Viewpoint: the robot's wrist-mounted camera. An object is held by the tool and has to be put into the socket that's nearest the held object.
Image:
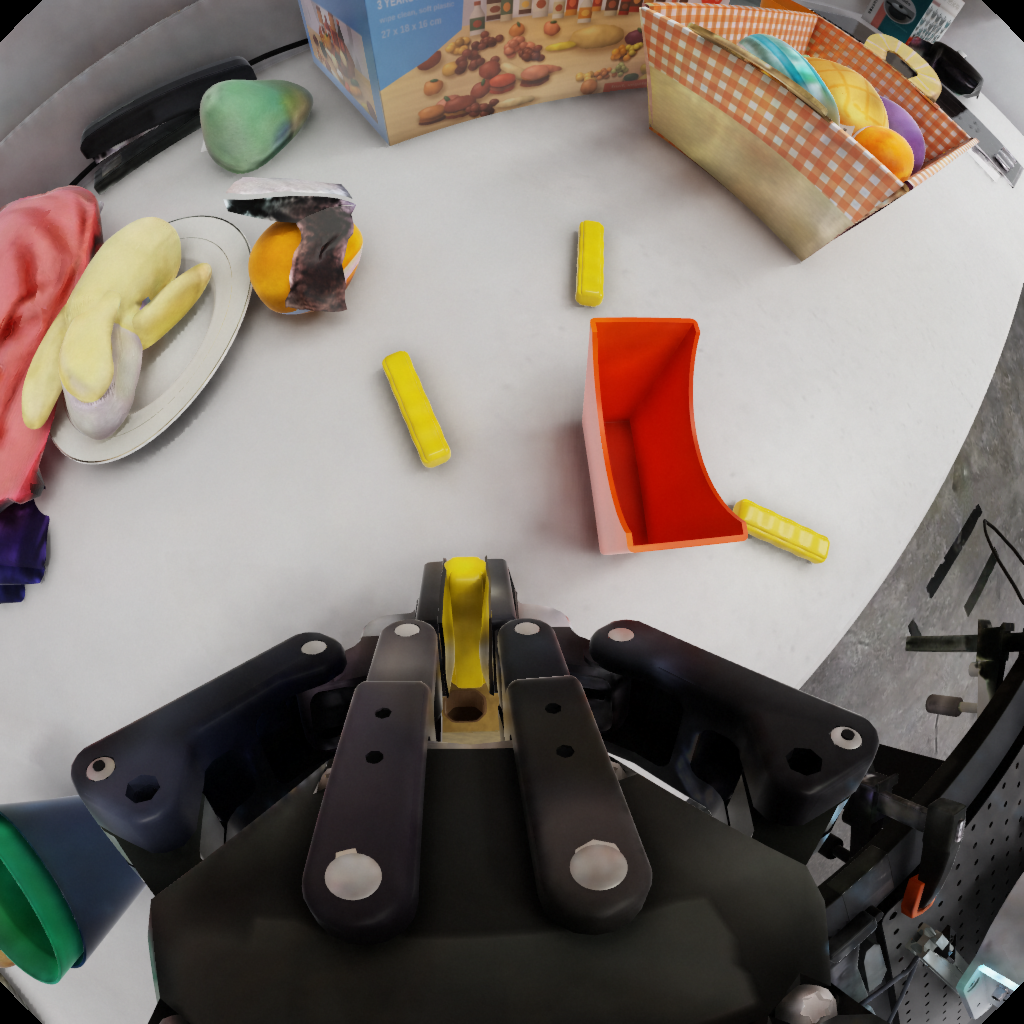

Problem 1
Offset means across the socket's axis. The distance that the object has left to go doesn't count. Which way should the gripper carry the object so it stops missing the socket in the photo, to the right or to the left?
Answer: It should carry it to the left.
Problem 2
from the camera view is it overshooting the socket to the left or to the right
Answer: to the right
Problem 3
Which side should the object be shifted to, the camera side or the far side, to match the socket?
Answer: The camera side, 9.1 mm.
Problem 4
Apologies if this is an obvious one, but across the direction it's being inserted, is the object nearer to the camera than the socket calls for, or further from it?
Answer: further
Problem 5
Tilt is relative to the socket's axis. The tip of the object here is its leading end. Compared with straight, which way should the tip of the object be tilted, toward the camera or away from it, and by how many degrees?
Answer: Away from the camera, 9°
